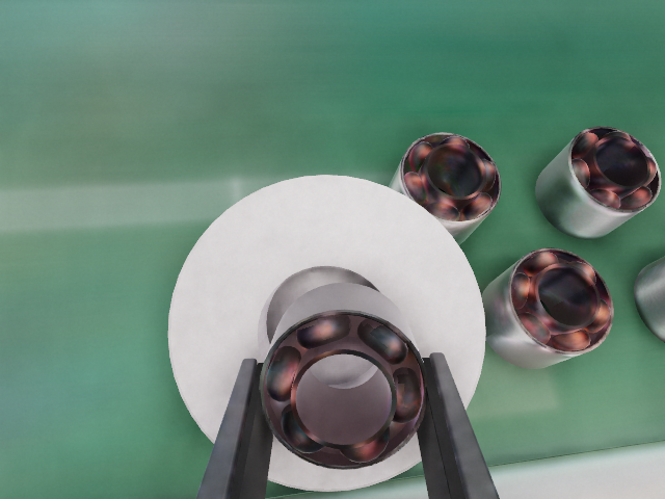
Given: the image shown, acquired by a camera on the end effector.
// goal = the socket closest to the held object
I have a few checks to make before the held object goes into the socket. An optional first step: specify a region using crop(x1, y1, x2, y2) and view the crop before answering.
crop(190, 189, 500, 499)
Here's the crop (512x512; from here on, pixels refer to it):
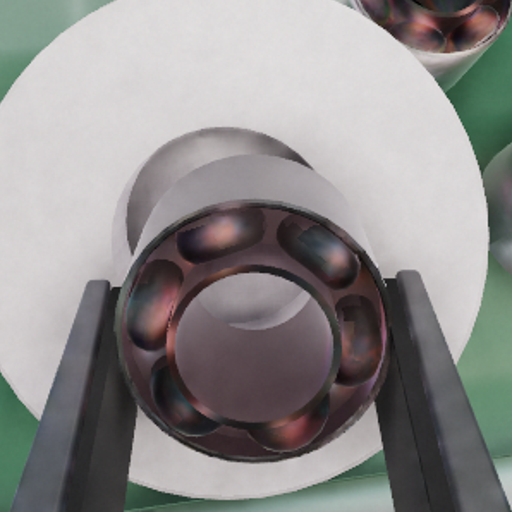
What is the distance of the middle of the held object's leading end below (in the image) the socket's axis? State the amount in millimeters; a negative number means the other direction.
4.1
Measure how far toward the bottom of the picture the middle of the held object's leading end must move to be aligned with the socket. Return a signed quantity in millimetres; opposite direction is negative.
-4.1
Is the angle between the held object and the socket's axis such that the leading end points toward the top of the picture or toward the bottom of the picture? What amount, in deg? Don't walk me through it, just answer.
8.1° up
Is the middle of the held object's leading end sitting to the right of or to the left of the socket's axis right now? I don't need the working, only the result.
right
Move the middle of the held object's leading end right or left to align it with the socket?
left
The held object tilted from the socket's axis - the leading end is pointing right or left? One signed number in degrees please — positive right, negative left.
0.0
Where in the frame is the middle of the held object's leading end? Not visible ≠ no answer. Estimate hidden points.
(253, 266)
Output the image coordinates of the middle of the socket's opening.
(224, 240)
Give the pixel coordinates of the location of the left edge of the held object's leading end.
(137, 266)
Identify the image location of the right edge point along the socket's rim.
(339, 240)
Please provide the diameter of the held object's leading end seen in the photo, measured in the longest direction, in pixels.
232
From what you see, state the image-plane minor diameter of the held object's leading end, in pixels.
220
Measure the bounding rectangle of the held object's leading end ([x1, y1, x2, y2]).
[137, 153, 369, 375]
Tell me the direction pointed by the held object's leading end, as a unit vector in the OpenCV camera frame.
[0.02, -0.16, 0.99]
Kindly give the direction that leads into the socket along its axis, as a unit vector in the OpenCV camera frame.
[0.02, -0.02, 1.00]
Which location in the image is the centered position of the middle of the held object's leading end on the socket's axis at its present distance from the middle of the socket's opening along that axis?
(223, 245)
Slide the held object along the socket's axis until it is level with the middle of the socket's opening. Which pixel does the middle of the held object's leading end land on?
(253, 260)
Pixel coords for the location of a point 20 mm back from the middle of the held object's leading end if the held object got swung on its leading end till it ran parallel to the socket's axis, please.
(253, 290)
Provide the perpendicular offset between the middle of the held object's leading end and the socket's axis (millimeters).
7.0
